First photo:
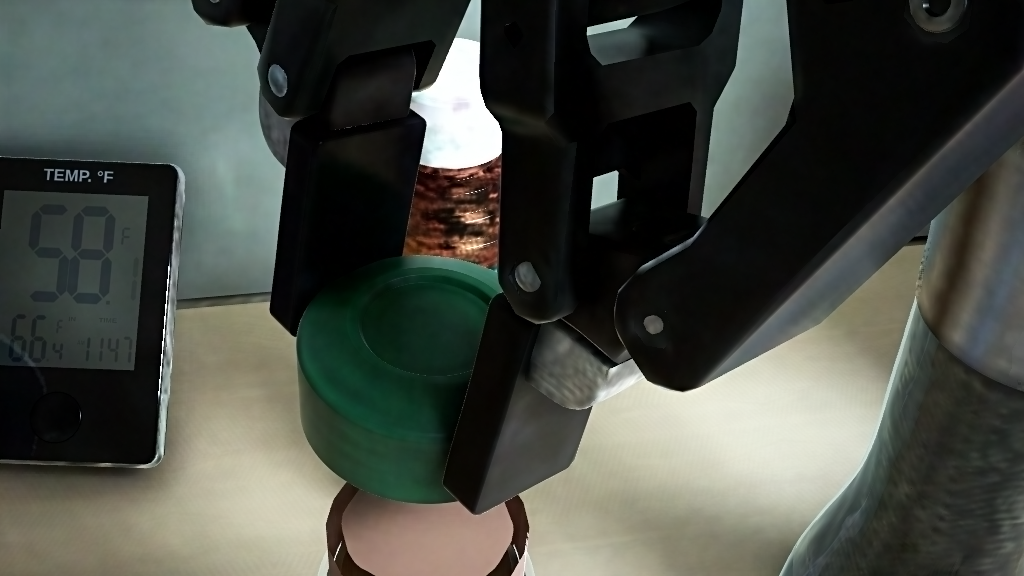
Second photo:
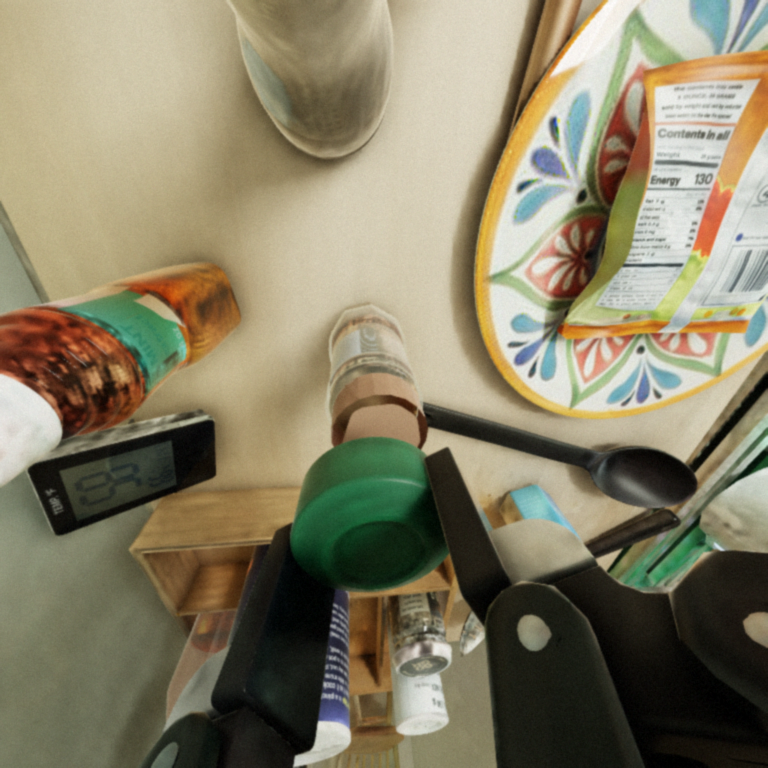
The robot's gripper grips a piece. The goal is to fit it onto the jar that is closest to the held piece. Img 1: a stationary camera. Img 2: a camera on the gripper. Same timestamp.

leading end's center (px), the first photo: (423, 408)
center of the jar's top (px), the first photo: (427, 521)
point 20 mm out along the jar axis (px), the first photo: (429, 446)
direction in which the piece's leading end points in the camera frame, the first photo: [-0.12, 0.75, 0.65]
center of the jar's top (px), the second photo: (381, 438)
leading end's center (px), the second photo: (372, 492)
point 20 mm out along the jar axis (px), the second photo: (387, 480)
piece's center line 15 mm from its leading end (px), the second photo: (376, 538)
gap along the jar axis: 24 mm
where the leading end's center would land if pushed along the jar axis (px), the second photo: (367, 439)
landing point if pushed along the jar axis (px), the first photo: (422, 499)
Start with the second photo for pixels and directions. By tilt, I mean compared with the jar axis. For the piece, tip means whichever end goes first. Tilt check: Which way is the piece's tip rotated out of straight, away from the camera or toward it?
The tip is rotated 4° away from the camera.
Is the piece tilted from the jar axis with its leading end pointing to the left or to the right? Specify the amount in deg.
left, 1°
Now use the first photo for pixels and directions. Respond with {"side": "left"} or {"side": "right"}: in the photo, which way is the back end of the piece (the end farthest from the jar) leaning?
{"side": "right"}
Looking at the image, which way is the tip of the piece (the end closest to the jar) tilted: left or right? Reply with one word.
left
